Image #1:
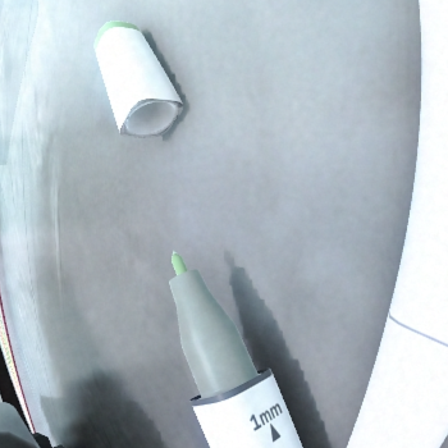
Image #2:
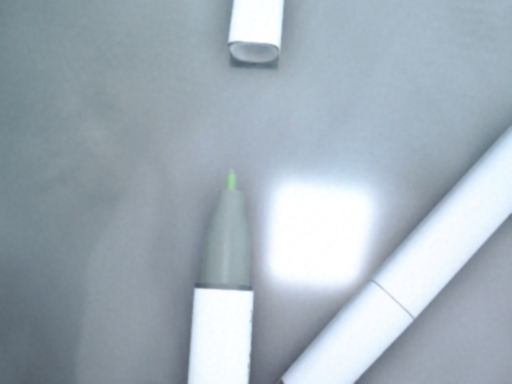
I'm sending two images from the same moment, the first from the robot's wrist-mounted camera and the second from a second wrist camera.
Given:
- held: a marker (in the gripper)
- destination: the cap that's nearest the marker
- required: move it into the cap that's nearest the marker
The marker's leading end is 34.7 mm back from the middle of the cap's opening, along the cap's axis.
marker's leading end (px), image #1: (173, 250)
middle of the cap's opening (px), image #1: (151, 119)
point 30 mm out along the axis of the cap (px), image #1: (194, 222)
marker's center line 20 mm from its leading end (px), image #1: (210, 340)
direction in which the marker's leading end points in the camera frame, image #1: [-0.38, -0.91, 0.17]
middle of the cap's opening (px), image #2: (253, 53)
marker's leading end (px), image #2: (232, 168)
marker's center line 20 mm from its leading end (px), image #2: (227, 246)
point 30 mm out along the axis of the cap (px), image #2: (243, 157)
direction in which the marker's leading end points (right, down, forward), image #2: [0.05, -0.98, 0.17]
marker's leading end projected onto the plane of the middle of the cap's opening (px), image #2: (245, 42)
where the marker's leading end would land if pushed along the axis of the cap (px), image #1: (125, 124)
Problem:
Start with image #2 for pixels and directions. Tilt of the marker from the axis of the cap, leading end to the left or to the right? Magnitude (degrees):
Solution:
2° left
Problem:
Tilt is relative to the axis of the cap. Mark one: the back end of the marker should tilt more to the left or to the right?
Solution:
left
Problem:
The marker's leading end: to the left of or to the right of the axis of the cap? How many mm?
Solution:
2.6 mm left
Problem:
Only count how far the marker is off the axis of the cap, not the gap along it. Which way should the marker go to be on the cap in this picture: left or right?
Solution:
right
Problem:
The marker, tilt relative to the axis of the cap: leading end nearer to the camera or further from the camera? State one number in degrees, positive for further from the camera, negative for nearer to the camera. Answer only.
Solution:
0
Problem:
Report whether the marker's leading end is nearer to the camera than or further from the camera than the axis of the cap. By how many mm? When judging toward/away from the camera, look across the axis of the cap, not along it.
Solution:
6.3 mm nearer
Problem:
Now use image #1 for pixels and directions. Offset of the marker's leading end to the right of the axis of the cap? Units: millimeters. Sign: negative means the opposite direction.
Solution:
-6.4
